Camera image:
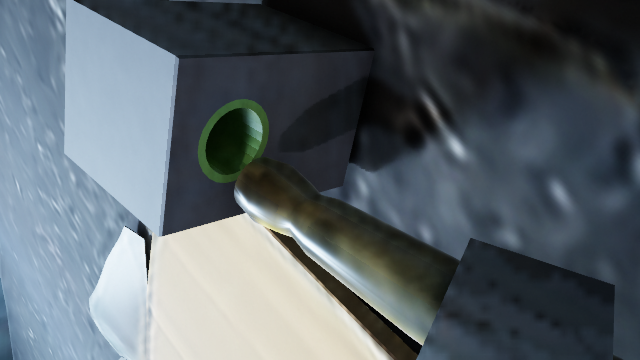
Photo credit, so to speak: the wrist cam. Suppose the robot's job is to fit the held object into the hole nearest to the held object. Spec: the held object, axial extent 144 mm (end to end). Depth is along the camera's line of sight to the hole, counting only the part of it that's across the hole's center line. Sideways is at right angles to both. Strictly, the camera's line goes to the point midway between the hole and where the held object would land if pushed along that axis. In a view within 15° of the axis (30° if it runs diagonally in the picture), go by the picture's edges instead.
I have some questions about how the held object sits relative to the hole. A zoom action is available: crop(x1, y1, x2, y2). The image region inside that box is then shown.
crop(160, 20, 500, 360)
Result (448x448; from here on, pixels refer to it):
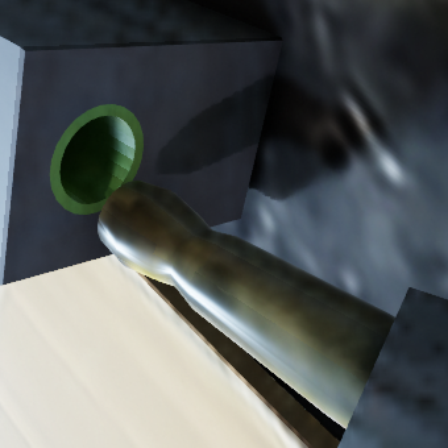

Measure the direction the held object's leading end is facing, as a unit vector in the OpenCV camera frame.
[-0.73, -0.44, 0.52]

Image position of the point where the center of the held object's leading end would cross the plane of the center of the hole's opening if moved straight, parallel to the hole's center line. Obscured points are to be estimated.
(95, 193)

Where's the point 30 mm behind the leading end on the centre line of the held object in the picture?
(300, 330)

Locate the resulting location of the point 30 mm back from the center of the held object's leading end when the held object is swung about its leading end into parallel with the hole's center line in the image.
(293, 326)

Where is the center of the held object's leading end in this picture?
(115, 206)

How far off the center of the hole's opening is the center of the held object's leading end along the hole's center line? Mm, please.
4 mm

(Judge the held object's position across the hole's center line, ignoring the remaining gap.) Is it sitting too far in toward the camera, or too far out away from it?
Too far out away from it

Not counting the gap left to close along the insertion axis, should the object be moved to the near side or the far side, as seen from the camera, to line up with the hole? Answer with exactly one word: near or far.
near

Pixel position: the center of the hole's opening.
(98, 160)

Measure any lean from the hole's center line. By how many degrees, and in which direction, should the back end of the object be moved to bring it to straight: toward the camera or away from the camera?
4°, toward the camera

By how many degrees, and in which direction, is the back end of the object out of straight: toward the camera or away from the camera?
4°, away from the camera

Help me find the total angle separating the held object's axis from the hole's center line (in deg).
4 degrees
